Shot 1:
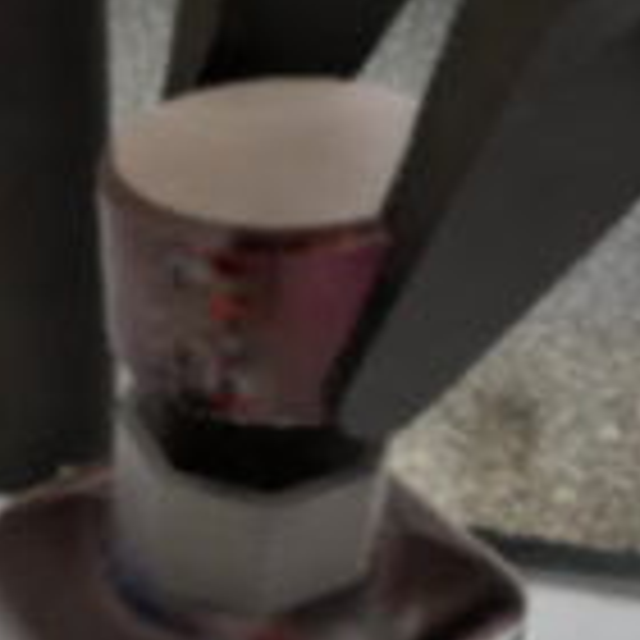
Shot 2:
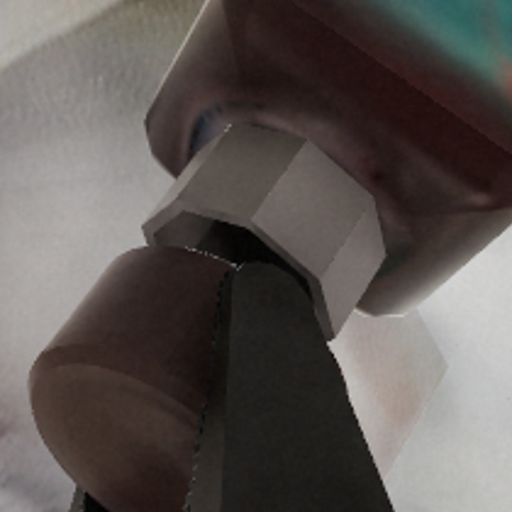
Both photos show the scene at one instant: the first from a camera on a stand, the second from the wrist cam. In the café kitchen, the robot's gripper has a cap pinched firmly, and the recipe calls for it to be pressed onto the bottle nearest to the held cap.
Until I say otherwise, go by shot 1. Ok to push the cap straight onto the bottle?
No. Swing the cap's rear end 4° to the right and 5° nearer to the camera, pivoting on its leading end. Shift the cap 2 mm to the left and 2 mm nearer to the camera. Then guide it straight on.
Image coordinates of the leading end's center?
(287, 324)
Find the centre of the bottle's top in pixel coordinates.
(256, 406)
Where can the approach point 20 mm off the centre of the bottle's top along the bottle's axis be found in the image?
(269, 188)
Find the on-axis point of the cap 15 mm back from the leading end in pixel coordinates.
(287, 144)
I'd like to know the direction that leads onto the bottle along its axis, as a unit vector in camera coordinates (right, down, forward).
[-0.03, 0.80, 0.60]
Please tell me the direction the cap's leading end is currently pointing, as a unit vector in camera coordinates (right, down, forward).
[0.03, 0.85, 0.53]
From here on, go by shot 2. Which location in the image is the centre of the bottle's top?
(235, 280)
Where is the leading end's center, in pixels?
(221, 347)
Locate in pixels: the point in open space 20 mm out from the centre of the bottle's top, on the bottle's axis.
(131, 432)
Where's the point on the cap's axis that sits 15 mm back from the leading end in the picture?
(146, 462)
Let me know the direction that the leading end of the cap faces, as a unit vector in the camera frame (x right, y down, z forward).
[0.54, -0.58, 0.62]
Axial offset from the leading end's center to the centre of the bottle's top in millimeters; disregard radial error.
7 mm
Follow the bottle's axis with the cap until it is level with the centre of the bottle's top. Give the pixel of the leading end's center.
(256, 296)
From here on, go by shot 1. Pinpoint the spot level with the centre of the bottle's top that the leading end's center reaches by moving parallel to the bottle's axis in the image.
(282, 394)
